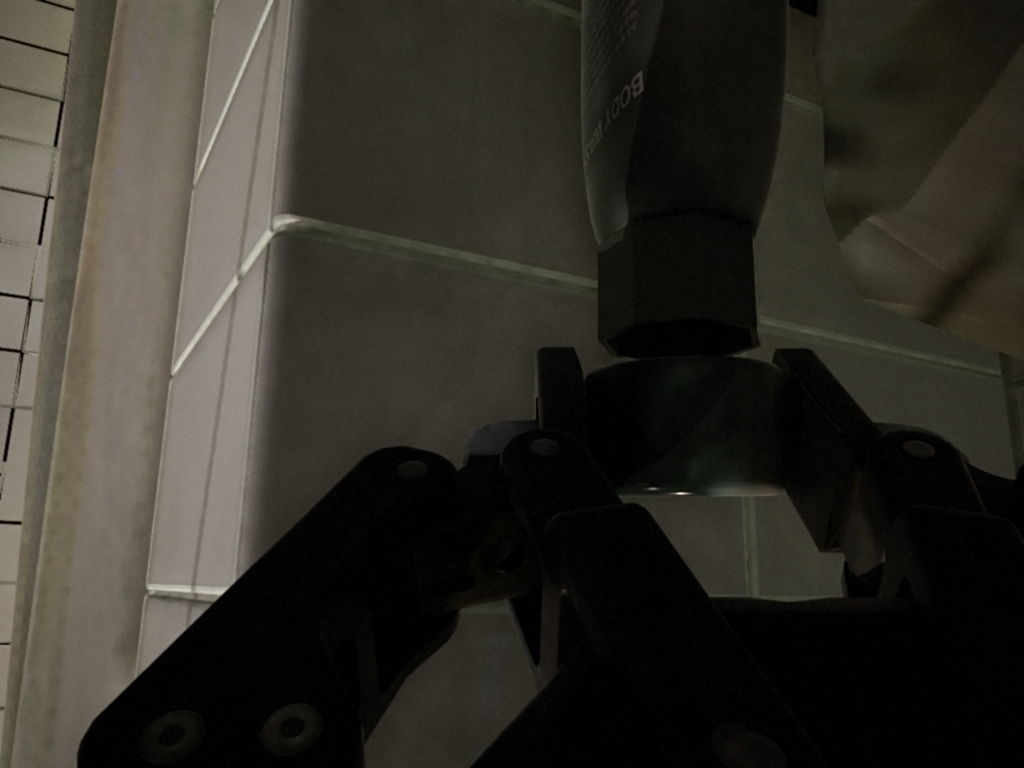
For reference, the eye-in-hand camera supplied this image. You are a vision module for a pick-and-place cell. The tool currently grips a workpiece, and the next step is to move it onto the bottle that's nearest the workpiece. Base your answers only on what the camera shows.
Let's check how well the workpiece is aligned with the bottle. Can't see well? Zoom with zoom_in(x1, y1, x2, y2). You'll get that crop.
zoom_in(560, 270, 840, 550)
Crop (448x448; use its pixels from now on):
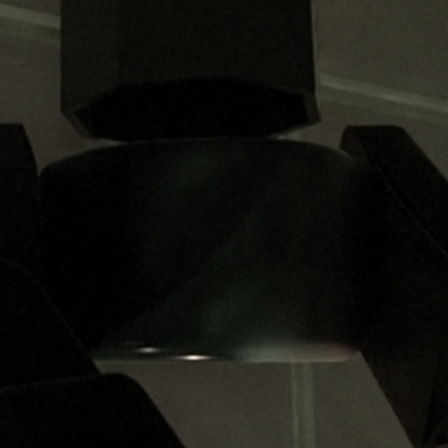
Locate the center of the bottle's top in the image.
(193, 117)
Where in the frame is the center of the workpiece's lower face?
(194, 157)
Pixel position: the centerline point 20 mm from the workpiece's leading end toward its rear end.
(198, 332)
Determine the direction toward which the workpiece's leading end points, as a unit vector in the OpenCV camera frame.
[0.00, -0.99, 0.11]
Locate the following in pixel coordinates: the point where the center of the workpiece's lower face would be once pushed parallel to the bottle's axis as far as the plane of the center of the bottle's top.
(192, 104)
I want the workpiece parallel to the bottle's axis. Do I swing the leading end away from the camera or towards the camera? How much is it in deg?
Away, 7.3°
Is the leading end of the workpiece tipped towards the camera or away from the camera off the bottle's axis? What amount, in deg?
Towards, 7.3°
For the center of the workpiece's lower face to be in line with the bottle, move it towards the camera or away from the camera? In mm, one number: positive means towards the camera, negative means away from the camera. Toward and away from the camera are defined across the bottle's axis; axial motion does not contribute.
-6
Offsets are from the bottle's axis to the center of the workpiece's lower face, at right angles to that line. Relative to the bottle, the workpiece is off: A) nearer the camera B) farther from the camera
A
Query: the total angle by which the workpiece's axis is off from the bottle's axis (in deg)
7.3°
